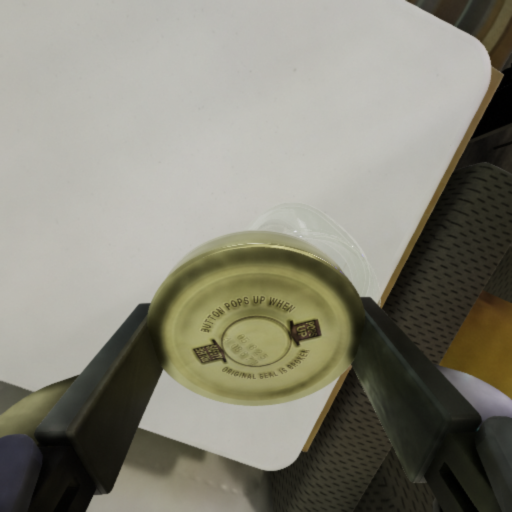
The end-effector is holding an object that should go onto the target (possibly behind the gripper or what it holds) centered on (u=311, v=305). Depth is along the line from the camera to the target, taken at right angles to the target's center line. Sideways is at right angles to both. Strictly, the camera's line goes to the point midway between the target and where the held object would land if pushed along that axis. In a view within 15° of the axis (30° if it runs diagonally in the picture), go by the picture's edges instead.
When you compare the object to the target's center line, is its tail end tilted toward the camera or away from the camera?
away

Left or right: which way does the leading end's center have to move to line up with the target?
right

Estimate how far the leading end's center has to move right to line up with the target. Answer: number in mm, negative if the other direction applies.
21.0

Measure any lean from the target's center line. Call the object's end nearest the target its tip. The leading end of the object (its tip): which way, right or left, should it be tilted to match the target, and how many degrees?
Left, 6°

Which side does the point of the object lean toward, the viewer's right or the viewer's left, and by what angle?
The viewer's right, 6°

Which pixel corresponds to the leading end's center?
[256, 318]

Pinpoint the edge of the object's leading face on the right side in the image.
[350, 292]

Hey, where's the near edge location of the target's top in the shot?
[287, 237]

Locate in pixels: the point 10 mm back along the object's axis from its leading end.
[256, 342]

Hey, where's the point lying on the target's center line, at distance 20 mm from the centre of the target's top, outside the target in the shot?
[329, 330]

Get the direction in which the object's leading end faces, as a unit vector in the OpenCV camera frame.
[-0.02, -0.43, 0.90]

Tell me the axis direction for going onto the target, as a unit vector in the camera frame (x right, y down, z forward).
[-0.01, -0.14, 0.99]

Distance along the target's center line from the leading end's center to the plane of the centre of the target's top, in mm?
10.3 mm

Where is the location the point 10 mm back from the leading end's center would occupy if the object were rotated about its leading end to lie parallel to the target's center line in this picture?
[256, 333]

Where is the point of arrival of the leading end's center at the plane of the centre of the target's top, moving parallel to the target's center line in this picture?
[256, 307]

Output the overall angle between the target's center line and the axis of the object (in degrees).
17
